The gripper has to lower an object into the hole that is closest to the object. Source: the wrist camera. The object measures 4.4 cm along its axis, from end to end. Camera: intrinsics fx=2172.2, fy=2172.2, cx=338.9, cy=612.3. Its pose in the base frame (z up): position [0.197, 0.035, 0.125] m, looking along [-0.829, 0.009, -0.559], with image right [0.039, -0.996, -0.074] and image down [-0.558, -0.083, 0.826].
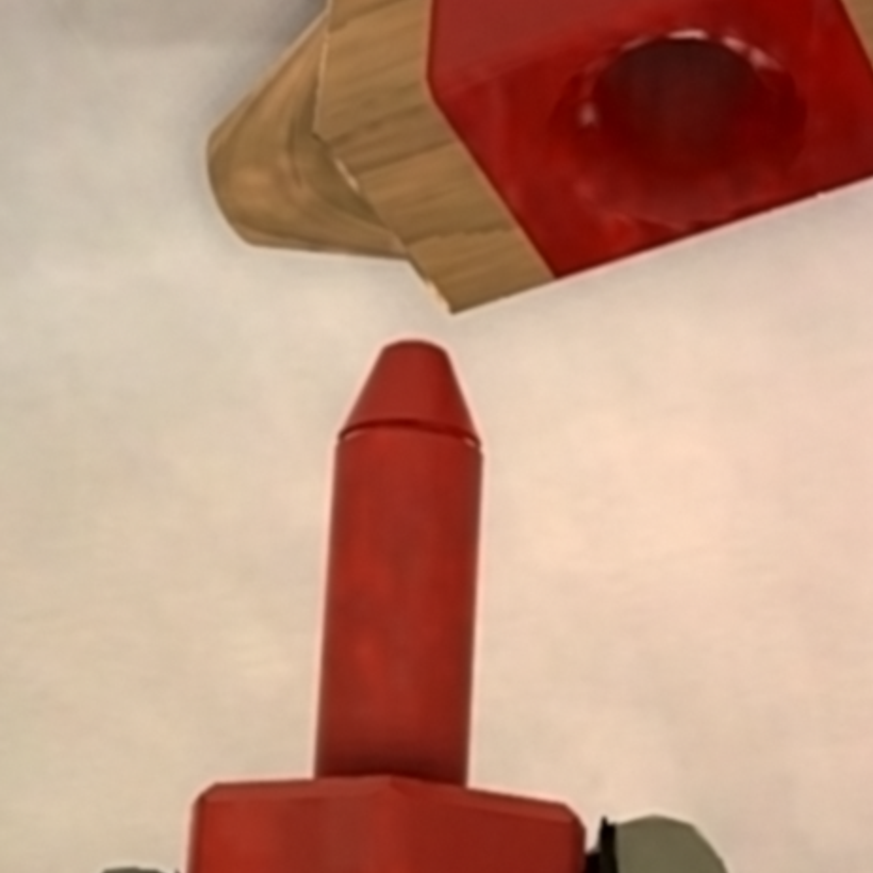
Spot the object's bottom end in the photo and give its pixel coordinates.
(414, 348)
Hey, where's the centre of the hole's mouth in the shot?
(677, 131)
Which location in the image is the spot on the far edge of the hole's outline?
(669, 214)
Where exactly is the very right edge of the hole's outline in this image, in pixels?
(795, 132)
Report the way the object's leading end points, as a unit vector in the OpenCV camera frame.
[0.06, -0.97, 0.25]
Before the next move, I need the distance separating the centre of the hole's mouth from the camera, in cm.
11.2 cm
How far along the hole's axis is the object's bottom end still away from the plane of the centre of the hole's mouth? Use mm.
13.7 mm
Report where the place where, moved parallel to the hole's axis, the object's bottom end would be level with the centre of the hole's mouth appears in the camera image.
(429, 144)
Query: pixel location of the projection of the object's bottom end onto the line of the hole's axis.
(680, 338)
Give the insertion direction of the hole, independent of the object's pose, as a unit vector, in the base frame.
[0.00, 0.00, -1.00]
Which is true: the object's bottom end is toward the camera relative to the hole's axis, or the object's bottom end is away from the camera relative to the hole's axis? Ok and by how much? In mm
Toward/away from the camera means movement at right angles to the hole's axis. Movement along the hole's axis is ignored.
Away, 1.0 mm
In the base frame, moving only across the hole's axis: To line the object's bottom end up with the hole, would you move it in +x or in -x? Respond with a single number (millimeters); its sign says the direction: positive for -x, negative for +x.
-2.2
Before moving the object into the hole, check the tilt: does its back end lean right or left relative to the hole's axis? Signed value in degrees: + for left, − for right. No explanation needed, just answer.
0.7
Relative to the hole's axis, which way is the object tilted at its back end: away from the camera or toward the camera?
Away
